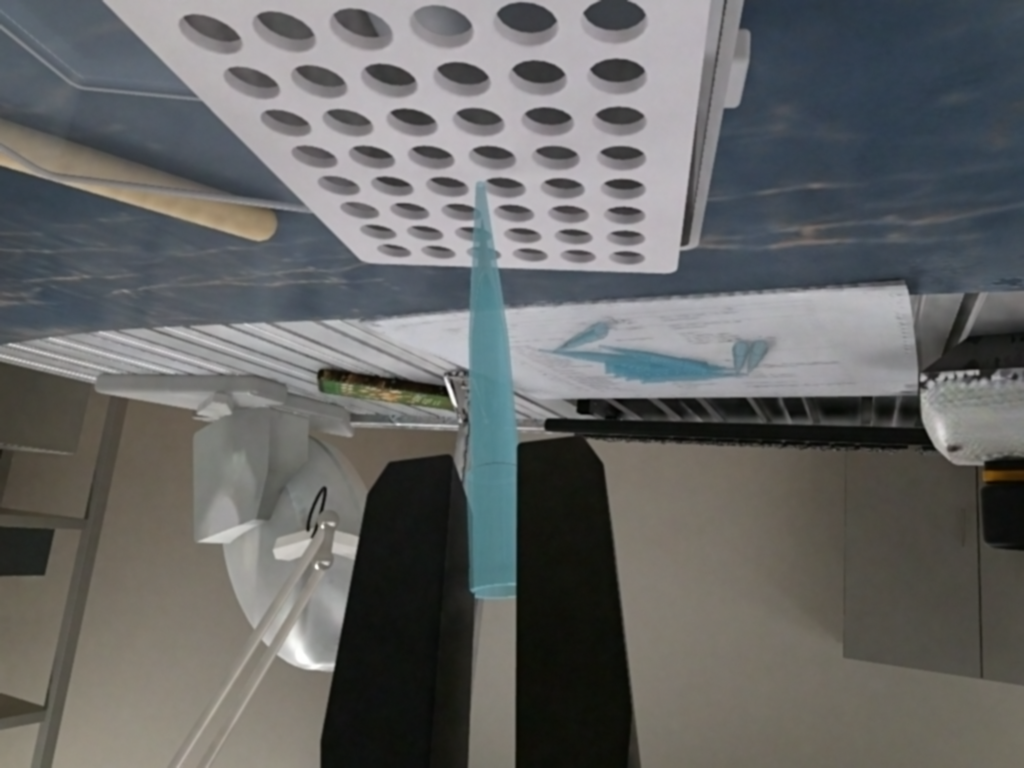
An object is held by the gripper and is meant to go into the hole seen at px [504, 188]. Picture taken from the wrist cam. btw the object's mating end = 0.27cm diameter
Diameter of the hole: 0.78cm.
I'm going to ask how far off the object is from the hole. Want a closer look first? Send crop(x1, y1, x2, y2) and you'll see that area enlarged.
crop(260, 110, 550, 400)
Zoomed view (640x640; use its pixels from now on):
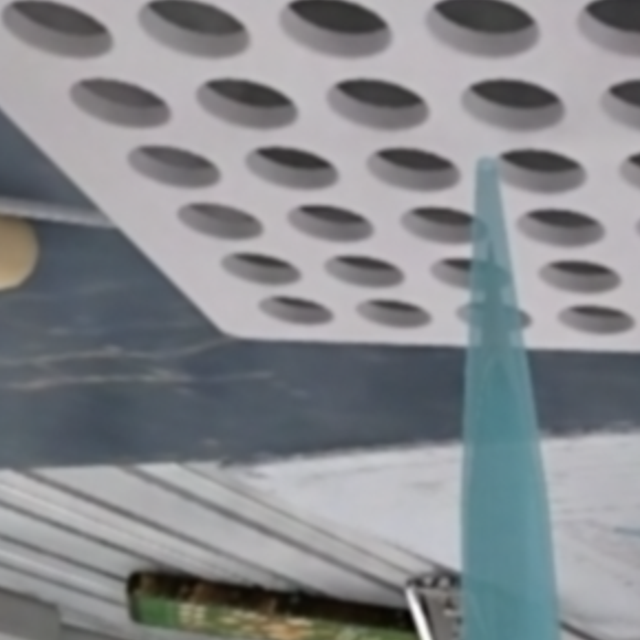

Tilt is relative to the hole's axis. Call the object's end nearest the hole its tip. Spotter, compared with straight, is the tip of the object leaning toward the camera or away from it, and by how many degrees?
Away from the camera, 16.5°

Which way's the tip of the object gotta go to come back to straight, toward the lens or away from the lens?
Toward

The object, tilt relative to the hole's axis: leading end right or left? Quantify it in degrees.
left, 7.9°

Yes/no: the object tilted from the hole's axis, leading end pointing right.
no

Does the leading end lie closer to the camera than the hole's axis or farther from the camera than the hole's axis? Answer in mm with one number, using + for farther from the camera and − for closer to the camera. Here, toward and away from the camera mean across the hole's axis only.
-4.3

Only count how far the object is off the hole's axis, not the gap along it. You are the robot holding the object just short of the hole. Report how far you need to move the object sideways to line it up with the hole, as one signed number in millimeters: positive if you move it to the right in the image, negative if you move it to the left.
+4.3 mm

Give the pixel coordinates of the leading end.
(485, 163)

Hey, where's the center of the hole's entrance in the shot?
(538, 173)

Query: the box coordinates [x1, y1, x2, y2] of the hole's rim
[491, 150, 585, 194]

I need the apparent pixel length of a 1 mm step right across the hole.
12.3

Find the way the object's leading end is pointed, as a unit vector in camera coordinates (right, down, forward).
[-0.06, -0.89, 0.45]

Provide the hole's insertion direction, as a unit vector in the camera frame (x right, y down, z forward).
[0.10, -0.98, 0.20]

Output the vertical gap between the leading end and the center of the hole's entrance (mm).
1.9 mm

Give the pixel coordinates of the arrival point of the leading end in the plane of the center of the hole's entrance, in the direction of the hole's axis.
(488, 141)
